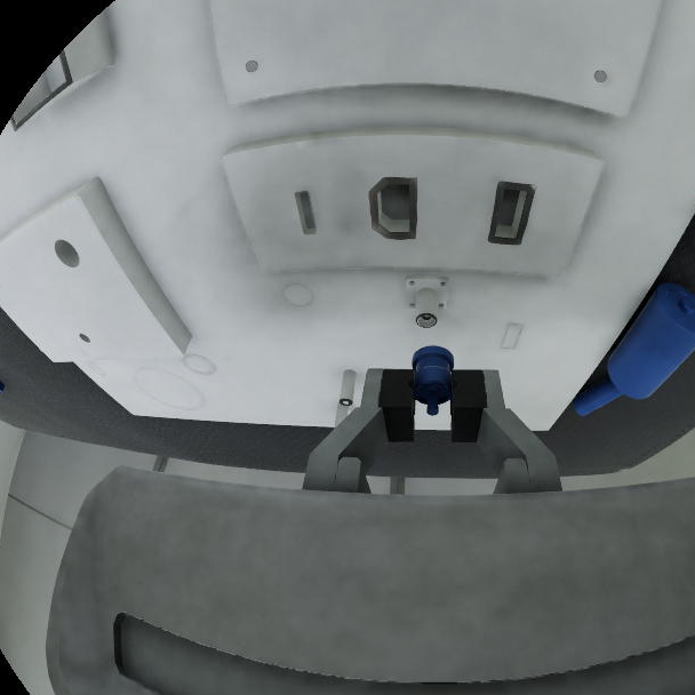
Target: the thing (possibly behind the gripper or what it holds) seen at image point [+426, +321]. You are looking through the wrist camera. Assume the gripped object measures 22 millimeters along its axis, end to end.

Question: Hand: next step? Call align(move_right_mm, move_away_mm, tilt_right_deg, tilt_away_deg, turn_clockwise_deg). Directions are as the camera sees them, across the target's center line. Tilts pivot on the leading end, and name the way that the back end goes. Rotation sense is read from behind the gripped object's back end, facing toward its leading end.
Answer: align(-2.5, 3.1, 0, 6, 0)
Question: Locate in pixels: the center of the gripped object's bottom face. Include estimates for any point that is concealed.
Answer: (433, 359)
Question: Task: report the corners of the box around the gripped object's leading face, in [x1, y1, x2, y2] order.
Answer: [412, 344, 453, 372]
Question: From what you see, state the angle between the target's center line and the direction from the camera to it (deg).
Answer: 48°
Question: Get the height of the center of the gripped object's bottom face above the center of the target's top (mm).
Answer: 20.2 mm
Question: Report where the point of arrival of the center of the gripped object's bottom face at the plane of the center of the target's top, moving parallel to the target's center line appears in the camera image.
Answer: (433, 316)
